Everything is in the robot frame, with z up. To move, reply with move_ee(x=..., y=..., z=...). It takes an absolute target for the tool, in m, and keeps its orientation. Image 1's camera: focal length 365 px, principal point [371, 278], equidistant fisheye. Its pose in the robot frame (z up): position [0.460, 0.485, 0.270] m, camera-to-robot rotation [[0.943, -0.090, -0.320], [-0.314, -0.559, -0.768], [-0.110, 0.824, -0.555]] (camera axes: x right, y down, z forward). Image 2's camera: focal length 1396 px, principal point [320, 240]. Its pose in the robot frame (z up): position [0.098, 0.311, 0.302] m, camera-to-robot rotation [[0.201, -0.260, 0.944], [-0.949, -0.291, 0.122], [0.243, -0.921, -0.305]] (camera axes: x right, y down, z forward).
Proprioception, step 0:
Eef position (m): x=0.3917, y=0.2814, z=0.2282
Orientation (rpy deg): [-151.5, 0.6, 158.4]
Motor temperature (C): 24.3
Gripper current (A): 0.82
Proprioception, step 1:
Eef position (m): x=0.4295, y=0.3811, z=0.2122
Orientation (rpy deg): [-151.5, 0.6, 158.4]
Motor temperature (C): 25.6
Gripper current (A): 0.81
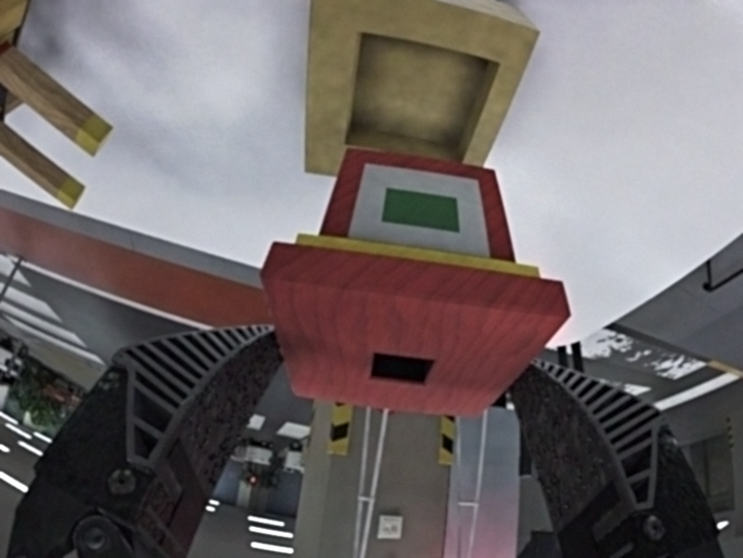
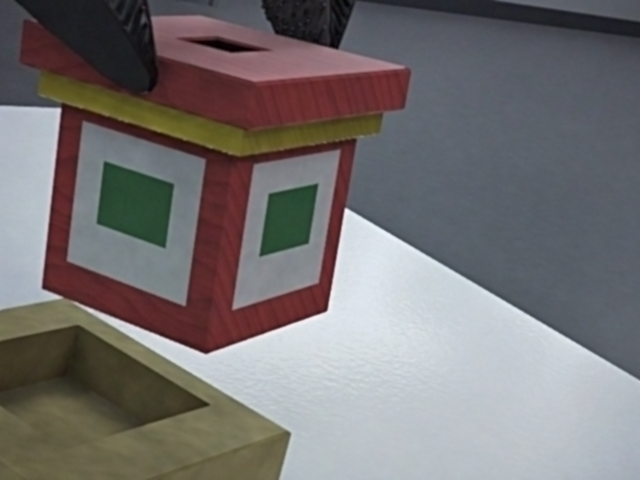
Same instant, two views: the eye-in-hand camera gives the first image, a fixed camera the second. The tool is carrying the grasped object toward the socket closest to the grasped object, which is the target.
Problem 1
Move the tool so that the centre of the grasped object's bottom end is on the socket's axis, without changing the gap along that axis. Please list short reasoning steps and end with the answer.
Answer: Now at x=0.4295, y=0.3811, z=0.2122
Move by x=0.0079, y=0.0284, z=0.0000
x: 0.4295 + 0.0079 = 0.4374
y: 0.3811 + 0.0284 = 0.4095
z: 0.2122 + 0.0000 = 0.2122
Answer: move_ee(x=0.4374, y=0.4095, z=0.2122)

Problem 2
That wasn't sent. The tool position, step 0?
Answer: x=0.3917, y=0.2814, z=0.2282

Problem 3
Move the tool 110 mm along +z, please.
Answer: move_ee(x=0.4295, y=0.3811, z=0.3222)
